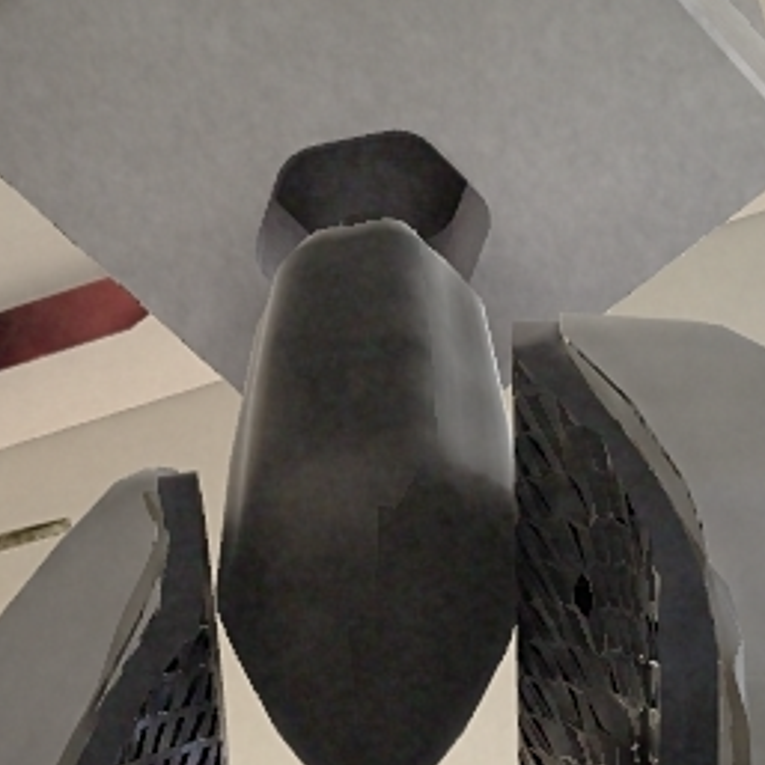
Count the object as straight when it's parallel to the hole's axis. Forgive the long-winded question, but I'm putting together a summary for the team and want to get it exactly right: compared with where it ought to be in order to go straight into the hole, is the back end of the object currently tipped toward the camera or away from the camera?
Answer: Away
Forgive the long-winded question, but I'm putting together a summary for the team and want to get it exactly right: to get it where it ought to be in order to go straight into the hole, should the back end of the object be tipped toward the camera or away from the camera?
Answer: Toward
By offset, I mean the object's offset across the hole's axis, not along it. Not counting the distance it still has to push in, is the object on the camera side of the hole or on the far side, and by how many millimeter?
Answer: On the camera side, 3 mm.
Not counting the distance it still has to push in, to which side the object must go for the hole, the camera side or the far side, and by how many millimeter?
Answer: To the far side, 3 mm.
